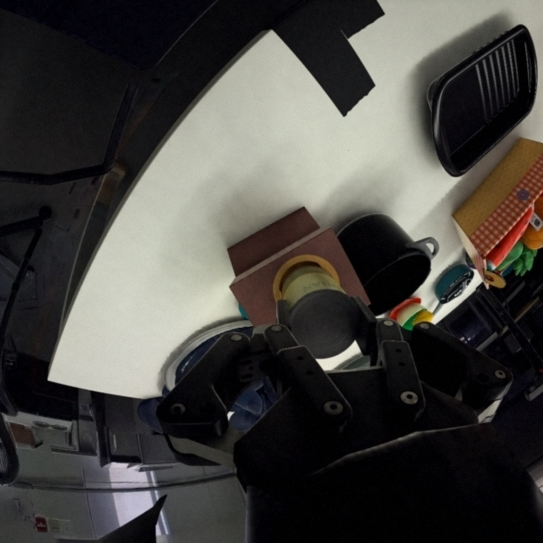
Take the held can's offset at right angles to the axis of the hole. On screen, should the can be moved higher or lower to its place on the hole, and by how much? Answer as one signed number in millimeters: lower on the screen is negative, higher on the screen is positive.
+1.7 mm

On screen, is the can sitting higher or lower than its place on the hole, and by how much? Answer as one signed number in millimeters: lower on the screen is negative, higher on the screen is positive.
-1.7 mm

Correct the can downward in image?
No

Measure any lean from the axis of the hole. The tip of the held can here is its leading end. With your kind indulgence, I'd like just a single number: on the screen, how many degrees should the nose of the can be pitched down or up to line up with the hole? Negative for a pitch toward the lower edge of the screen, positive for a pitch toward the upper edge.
-5.3°

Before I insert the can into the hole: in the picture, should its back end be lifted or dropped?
Lifted

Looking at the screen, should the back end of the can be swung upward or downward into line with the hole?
upward
